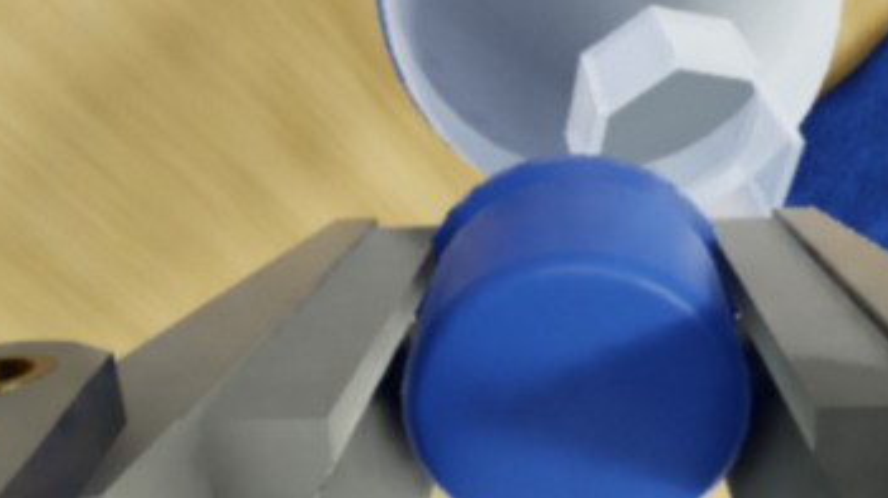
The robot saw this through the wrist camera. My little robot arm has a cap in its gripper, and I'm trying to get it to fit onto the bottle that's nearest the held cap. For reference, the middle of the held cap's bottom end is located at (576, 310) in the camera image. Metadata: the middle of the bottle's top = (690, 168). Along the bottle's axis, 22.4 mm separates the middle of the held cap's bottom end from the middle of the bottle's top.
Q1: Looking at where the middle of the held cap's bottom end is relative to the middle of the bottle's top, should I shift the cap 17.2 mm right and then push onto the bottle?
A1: No. Tilt the cap's tail end 3° right and 8° to the far side, pivoting on its leading end. Then make that move, and guide it straight on.
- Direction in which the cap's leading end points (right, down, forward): [0.00, -0.52, 0.85]
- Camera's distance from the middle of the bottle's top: 12.6 cm
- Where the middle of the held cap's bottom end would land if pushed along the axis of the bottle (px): (559, 215)
